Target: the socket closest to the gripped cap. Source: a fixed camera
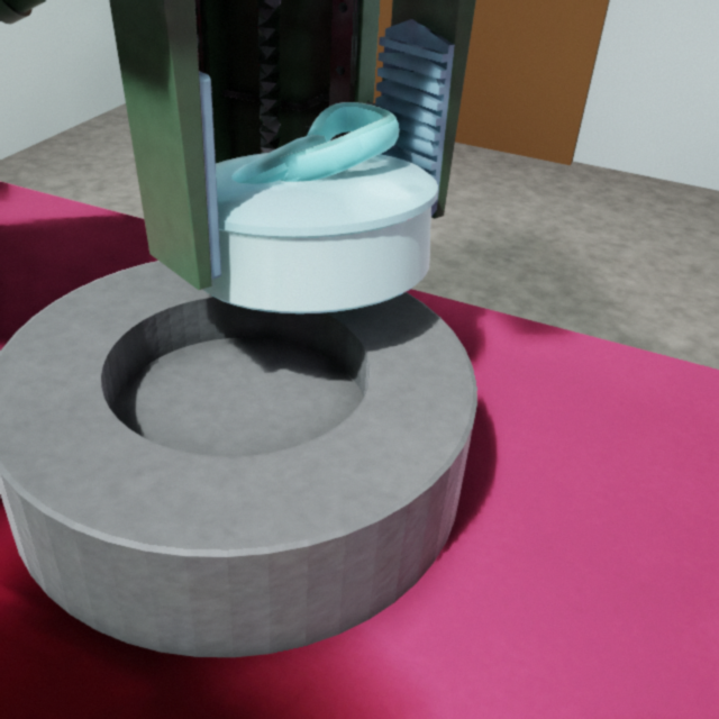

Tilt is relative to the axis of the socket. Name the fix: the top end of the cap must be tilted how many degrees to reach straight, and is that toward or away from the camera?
8.4 degrees toward the camera

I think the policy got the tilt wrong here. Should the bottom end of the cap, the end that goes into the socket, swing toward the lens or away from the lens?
away

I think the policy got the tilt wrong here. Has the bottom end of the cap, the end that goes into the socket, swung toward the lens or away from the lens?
toward

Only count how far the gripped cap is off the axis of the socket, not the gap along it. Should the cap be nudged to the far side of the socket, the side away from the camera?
No

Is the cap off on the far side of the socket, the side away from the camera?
Yes

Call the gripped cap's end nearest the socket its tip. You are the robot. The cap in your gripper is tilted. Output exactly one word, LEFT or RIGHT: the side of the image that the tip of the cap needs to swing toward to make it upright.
LEFT

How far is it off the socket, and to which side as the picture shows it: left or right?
19.0 mm to the right

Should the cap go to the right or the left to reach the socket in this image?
The left
